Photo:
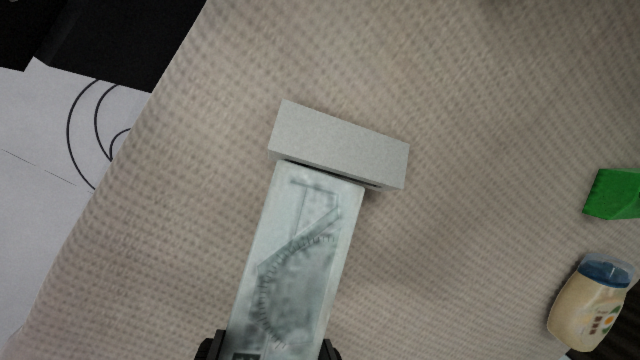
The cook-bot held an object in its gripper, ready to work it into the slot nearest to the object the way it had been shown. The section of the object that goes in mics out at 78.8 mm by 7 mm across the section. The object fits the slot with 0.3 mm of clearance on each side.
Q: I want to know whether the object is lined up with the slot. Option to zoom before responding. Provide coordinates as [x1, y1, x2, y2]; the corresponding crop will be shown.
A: [200, 20, 540, 360]
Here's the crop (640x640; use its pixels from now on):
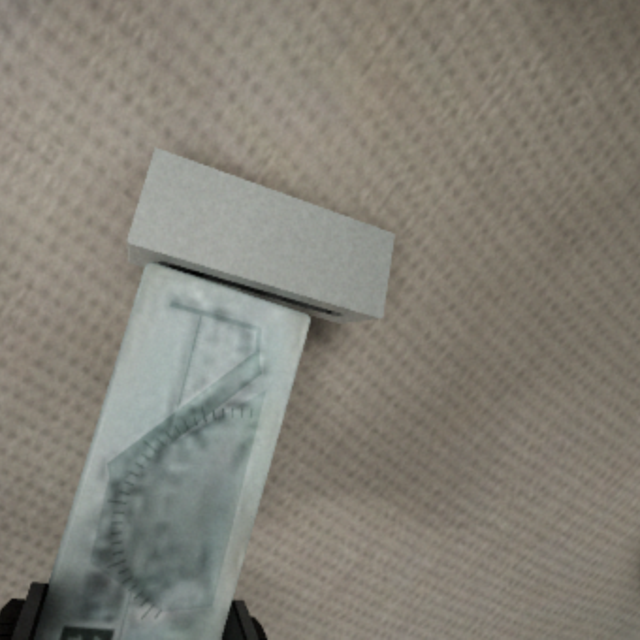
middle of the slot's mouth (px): (254, 290)
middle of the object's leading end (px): (233, 289)
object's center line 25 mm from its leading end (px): (217, 343)
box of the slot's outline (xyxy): [168, 263, 336, 313]
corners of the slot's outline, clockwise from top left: (170, 263), (336, 312), (327, 313), (168, 267)
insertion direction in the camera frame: [0.23, -0.95, 0.19]
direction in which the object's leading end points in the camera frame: [0.29, -0.95, 0.08]
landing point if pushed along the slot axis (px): (234, 284)
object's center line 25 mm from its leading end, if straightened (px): (220, 344)
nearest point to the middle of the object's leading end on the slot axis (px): (253, 295)
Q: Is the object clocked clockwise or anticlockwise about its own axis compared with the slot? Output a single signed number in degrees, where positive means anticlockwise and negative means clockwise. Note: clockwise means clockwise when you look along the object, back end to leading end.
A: -2
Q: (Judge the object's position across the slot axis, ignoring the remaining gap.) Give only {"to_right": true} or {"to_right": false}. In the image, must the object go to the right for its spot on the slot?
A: {"to_right": true}
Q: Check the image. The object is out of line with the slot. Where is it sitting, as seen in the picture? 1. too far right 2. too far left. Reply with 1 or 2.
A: 2
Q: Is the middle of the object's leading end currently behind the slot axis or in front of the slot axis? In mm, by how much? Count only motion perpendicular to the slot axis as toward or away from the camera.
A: Can't tell exactly from this view: probably between 14 mm in front and 1 mm behind. A closer look or another angle would help.
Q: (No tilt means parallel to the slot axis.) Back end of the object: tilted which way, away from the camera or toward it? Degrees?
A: Away from the camera, 7°
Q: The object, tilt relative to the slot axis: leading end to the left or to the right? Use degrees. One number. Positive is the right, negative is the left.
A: 4
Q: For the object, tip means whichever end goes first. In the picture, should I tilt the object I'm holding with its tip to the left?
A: Yes
